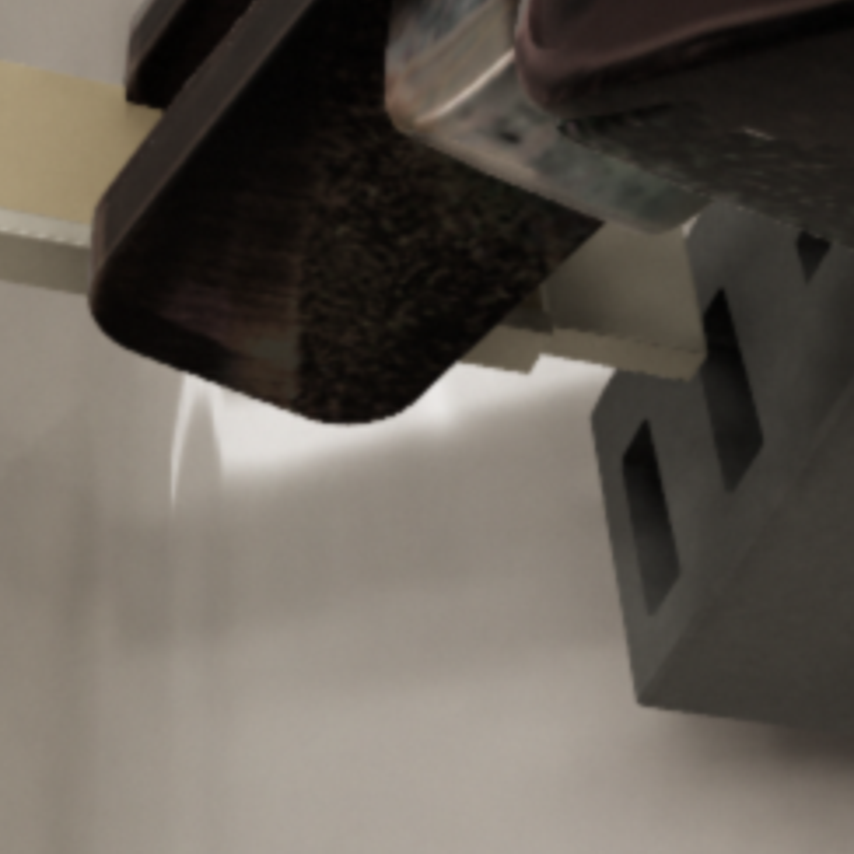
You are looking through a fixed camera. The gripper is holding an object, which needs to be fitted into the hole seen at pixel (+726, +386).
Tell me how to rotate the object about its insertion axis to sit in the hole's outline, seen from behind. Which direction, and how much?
Counterclockwise, 4 degrees

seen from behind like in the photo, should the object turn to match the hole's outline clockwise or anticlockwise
anticlockwise

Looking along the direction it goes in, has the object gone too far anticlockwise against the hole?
No

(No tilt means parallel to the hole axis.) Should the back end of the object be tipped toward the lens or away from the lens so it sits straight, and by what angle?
Away from the lens, 2°

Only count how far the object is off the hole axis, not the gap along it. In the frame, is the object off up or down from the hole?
up

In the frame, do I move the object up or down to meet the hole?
down

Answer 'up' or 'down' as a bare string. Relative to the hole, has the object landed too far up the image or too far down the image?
up
